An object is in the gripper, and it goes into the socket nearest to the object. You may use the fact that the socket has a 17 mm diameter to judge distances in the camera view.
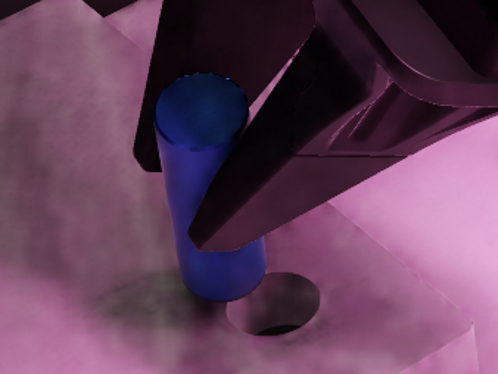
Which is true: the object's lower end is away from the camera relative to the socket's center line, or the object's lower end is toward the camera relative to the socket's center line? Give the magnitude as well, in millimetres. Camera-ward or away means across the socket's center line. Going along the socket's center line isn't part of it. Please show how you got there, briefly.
Lower end at [223, 266], socket at [273, 303]
Gap along the axis ≈ 6.4 mm
Pushed straight in, it lands at [228, 292]
Its miss has a component of 19.5 px away from the camera
Scale that way ≈ 3.58 px/mm
Offset = 19.5 / 3.58 = 5.4 mm
Answer: away, 5.4 mm
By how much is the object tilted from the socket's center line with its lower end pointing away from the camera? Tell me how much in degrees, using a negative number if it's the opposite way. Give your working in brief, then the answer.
If it were straight, the object would be seen about 50° from end-on
It's seen about 32° from end-on
Its tail end leans 50 - 32 = 18° toward the camera, so its lower end points away from the camera
Answer: +18
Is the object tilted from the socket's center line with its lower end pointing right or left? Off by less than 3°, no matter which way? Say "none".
none
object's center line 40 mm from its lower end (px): [205, 142]
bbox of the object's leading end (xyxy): [179, 229, 266, 304]
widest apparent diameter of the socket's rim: 93 px
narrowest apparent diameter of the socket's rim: 62 px
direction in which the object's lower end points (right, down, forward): [0.05, 0.56, 0.83]
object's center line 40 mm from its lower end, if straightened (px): [187, 93]
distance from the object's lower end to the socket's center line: 9.4 mm
